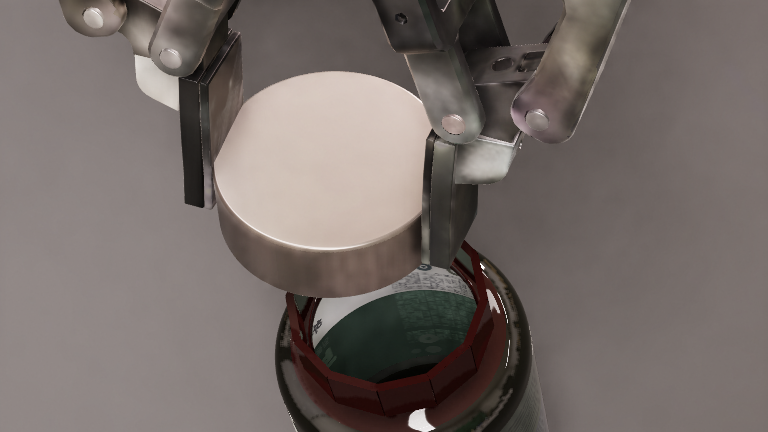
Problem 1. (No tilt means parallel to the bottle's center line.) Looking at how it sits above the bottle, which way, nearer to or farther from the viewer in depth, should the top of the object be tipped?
Toward the viewer
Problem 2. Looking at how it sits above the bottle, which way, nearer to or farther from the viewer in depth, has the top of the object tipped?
Away from the viewer
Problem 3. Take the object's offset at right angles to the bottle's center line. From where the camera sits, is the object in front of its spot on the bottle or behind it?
behind
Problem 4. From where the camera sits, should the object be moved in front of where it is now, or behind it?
in front
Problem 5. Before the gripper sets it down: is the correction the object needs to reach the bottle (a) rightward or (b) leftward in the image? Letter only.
a
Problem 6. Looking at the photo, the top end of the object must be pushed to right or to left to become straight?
left
